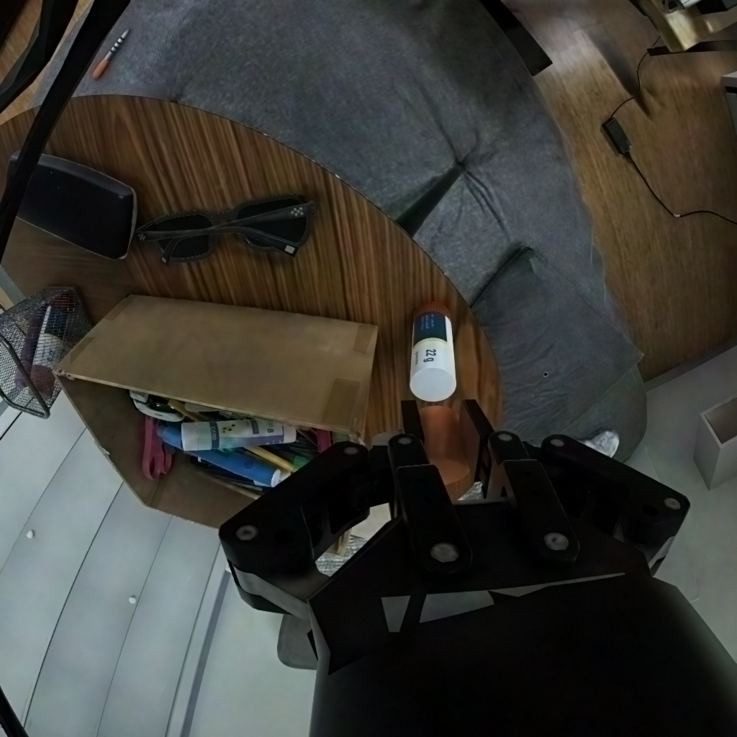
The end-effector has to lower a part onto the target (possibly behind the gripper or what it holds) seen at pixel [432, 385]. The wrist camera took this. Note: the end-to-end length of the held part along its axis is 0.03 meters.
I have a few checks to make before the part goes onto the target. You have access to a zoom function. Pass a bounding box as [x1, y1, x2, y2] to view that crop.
[330, 330, 510, 510]
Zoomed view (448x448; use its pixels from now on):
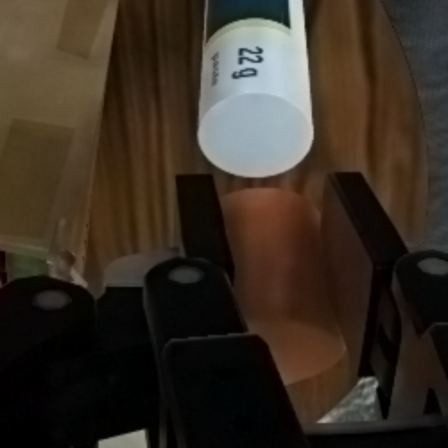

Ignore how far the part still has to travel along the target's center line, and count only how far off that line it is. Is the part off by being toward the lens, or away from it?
Toward the lens, 4 mm.

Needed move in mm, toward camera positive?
-4 mm

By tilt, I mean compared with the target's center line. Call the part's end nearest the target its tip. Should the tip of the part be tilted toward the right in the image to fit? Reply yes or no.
yes

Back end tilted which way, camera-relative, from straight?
Away from the camera.

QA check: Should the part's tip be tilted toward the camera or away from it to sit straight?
The tip should be tilted 3° away from the camera.

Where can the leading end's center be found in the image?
(254,231)

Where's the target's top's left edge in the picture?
(197,137)

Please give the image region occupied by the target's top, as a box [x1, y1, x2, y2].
[198, 93, 313, 178]

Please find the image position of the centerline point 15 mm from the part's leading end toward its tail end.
(262,292)

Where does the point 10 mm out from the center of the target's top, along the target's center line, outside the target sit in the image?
(255,167)

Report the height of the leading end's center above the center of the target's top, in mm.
33

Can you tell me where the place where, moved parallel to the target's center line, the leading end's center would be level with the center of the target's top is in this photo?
(255,122)
